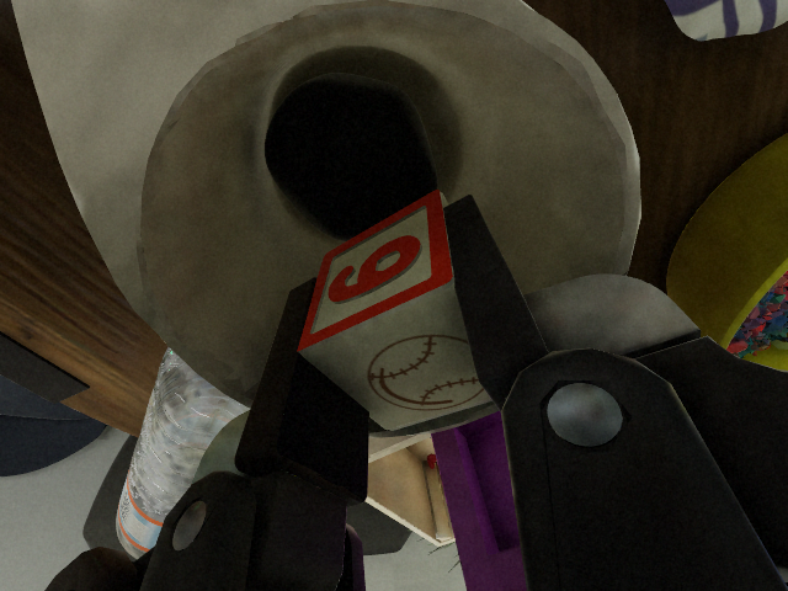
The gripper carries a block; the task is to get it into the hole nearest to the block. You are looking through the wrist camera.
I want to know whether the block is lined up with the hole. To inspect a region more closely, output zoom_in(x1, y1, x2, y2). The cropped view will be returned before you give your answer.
zoom_in(290, 151, 730, 591)
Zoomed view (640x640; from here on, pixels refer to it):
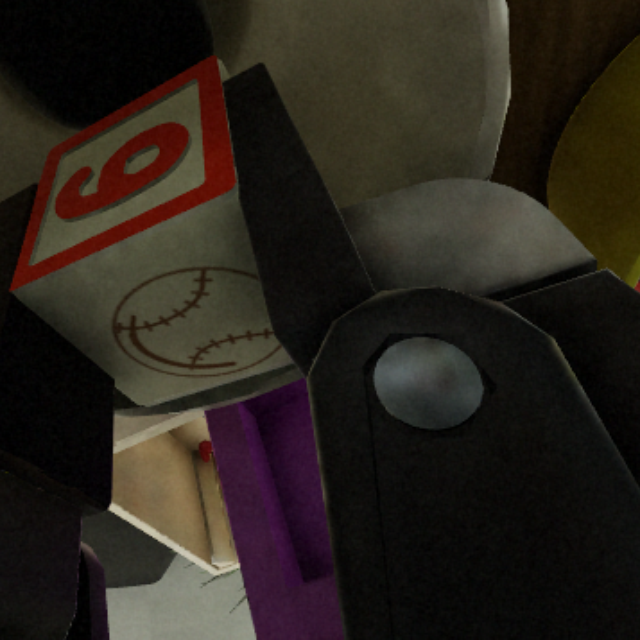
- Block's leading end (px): (224, 296)
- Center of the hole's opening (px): (342, 444)
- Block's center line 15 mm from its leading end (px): (175, 237)
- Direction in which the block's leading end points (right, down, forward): [0.54, 0.64, 0.54]
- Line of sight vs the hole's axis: 25°
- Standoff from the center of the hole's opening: 39.9 mm
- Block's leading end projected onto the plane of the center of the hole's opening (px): (312, 407)
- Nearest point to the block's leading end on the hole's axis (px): (253, 333)

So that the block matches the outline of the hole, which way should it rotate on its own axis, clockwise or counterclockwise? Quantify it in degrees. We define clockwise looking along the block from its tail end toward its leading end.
10° counterclockwise

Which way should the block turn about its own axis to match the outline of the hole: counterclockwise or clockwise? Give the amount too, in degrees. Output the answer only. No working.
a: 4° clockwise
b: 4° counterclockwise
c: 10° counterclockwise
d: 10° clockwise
c

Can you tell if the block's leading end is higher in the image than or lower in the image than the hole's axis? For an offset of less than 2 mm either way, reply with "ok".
Higher

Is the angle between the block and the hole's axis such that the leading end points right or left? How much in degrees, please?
1° right

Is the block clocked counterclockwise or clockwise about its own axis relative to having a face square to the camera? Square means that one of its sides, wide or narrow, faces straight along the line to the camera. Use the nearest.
Clockwise
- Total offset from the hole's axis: 8.9 mm
